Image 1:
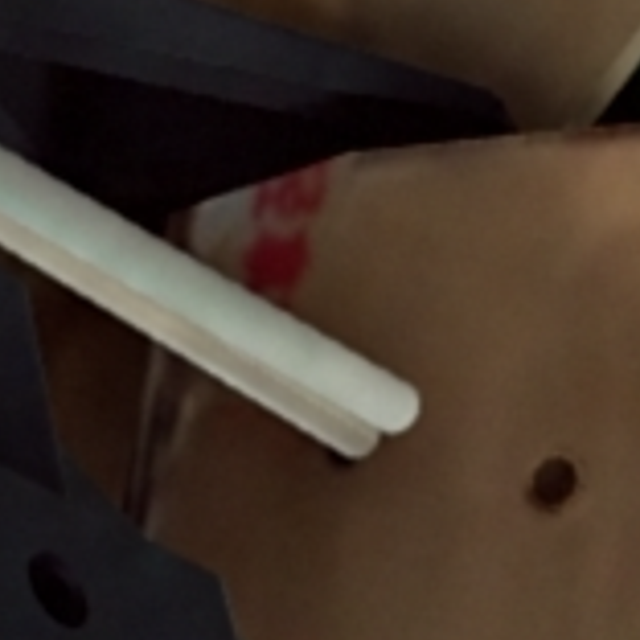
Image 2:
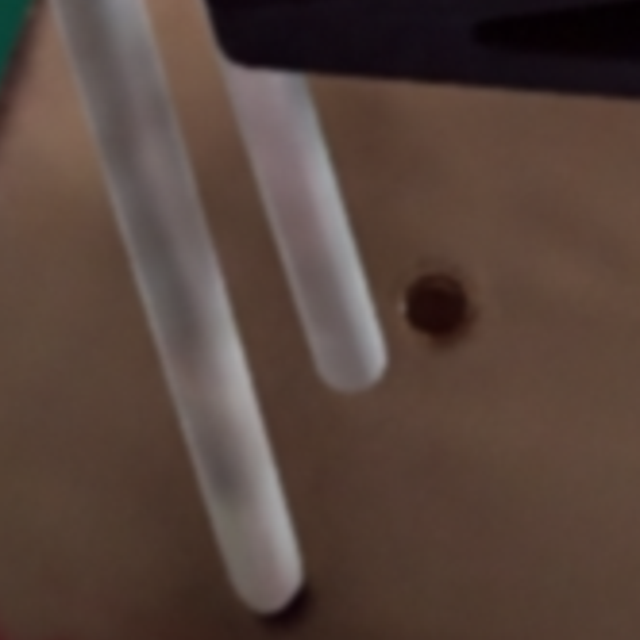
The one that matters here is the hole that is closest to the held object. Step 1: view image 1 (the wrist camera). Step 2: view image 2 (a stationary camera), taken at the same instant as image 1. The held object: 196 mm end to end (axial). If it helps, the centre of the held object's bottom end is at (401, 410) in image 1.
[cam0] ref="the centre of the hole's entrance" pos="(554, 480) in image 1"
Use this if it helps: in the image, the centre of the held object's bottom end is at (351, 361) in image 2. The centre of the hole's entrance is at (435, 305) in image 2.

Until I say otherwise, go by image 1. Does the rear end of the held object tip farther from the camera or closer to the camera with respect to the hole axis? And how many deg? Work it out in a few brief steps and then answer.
Leading end at (401, 410)
30 mm back along its center line: (178, 281)
If it were straight, that would be at (183, 300)
The difference has a component of 13.4 px farther from the camera
At about 8.46 px/mm, that's 13.4 / 8.46 = 1.6 mm
Its rear end leans asin(1.6 / 30) = 3° that way, so its leading end points closer to the camera
Answer: Farther, 3°

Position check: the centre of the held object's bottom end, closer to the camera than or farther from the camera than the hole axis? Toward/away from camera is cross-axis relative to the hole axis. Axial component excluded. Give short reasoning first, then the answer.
Image 1: leading end at (401, 410), hole at (554, 480)
Image 2: leading end at (351, 361), hole at (435, 305)
Let g be the gap along the axis, d the offset away from image 1's camera, and s the offset downward in image 1
s ≈ 0.6 mm
In image 1 it looks 13.9 mm out along the axis: 0.6 g + 0.8 d = 13.9
In image 2 it looks -3.9 mm out along the axis: 0.26 g - 0.71 d - 0.65 s = -3.9
Solving: g = 11.1 mm, d = 9.0 mm
Answer: Farther

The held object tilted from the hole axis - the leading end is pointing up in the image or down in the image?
Down
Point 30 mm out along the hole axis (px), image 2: (435, 187)
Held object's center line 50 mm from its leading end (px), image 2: (292, 167)
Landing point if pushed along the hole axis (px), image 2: (353, 402)
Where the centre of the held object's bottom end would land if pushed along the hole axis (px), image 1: (476, 448)
